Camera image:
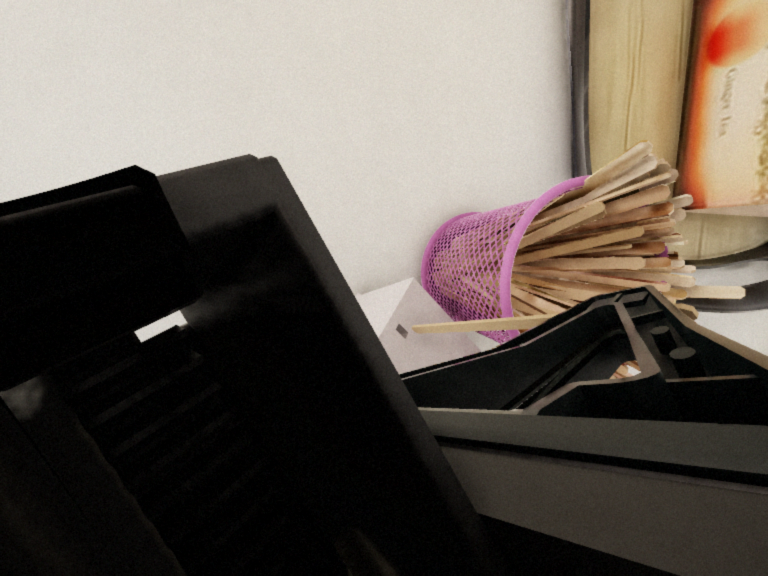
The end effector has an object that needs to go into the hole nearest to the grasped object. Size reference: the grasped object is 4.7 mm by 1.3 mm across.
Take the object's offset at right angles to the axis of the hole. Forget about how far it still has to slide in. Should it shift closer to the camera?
Yes
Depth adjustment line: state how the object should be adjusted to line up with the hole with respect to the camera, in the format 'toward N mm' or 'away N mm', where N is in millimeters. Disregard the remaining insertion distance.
toward 2.6 mm
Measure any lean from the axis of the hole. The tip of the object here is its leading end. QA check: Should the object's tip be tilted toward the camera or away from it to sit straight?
The tip should be tilted 10.7° toward the camera.
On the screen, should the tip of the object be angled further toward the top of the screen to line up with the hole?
No
